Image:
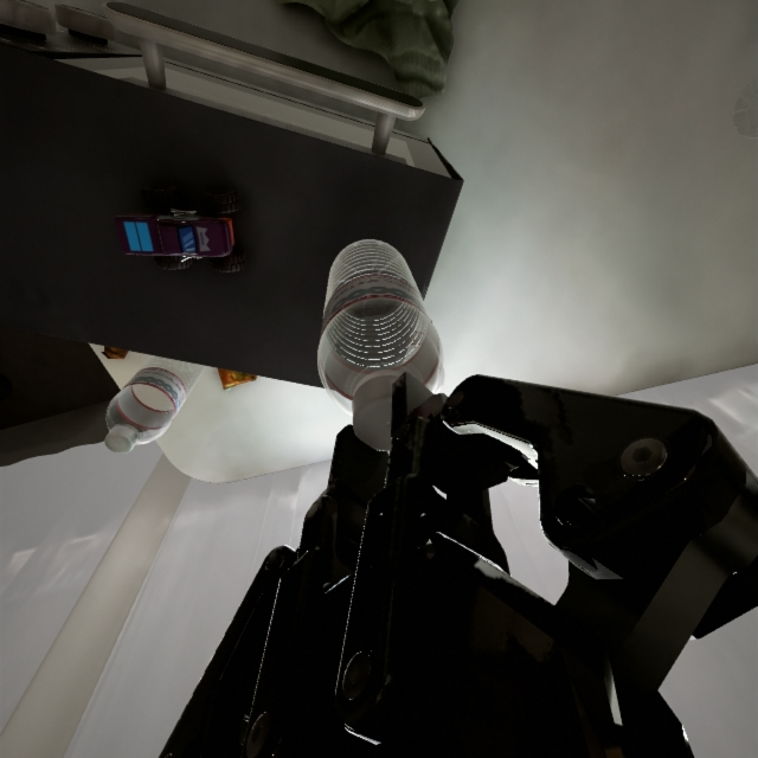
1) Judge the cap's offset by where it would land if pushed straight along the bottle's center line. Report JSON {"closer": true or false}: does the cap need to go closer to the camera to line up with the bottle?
{"closer": false}
